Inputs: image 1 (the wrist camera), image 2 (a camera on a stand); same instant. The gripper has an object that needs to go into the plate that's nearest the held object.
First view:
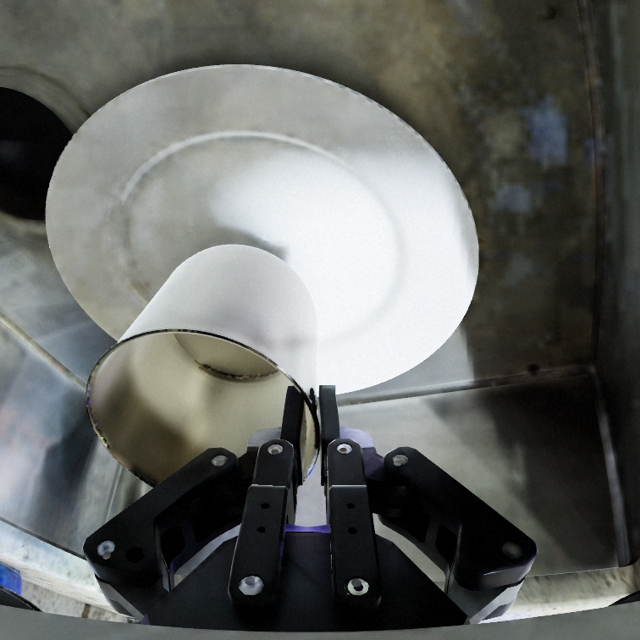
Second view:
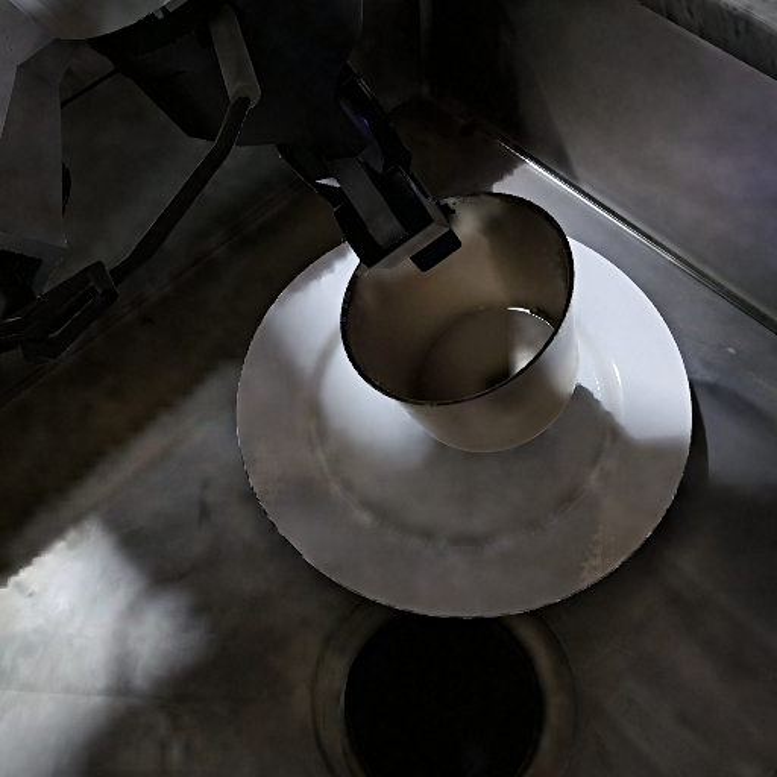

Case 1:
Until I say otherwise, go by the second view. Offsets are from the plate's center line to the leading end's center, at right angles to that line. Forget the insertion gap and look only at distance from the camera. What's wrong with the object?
Too far from the camera.
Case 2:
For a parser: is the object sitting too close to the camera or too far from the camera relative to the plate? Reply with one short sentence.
It is too far from the camera.
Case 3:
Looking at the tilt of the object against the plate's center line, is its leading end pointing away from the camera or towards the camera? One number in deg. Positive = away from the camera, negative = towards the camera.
4
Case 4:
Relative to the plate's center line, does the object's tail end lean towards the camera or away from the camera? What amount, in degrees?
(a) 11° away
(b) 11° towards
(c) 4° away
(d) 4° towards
d
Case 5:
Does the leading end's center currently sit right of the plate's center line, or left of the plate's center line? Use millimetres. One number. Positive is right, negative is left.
13
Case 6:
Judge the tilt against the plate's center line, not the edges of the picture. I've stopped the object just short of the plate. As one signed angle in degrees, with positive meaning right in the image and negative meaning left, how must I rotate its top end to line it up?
16°
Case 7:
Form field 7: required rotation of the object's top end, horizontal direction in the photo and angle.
Right, 16°
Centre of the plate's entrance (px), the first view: (248, 280)
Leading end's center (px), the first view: (239, 315)
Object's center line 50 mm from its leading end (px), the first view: (223, 378)
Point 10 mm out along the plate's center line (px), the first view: (244, 294)
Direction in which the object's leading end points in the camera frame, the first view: [0.05, -0.68, 0.73]
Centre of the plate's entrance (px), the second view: (465, 392)
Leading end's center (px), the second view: (493, 376)
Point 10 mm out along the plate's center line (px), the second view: (465, 382)
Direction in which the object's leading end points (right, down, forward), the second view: [0.33, 0.42, 0.84]
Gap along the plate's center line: 13 mm
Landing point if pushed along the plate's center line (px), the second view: (492, 389)
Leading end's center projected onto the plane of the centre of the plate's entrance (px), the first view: (244, 297)
